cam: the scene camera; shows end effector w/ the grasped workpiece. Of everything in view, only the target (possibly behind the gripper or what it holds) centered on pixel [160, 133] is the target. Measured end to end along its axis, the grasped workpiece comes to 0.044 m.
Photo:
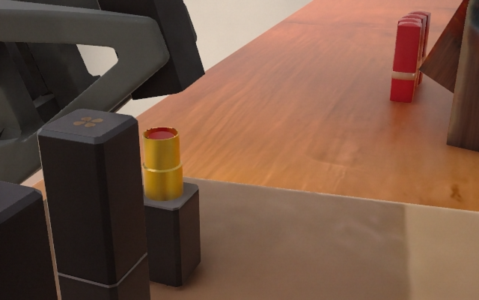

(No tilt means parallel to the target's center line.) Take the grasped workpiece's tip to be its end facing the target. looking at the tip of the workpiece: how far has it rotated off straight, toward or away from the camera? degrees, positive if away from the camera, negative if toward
-3°

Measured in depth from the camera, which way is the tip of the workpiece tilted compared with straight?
Toward the camera

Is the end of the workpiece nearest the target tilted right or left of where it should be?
right

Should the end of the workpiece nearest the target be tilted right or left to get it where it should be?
left

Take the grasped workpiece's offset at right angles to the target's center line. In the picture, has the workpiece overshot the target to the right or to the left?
It has overshot to the right.
